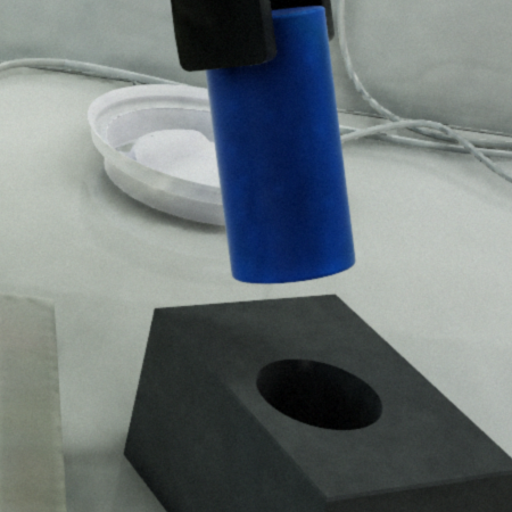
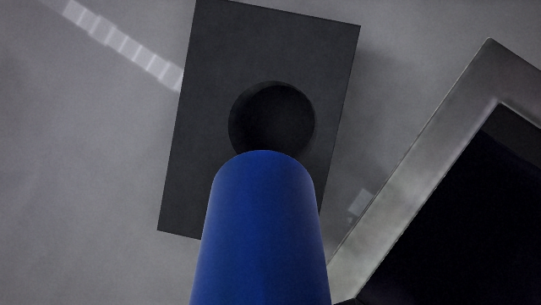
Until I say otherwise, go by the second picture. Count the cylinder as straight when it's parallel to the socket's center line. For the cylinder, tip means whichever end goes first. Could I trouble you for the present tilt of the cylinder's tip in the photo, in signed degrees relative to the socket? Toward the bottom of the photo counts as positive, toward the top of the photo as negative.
-24°
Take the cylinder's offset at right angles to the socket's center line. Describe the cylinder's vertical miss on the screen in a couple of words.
Too far down
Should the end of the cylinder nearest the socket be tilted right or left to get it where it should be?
right
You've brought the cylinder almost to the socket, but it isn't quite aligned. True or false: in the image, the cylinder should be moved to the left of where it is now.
False
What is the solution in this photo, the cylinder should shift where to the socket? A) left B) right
B
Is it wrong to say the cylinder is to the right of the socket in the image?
Yes
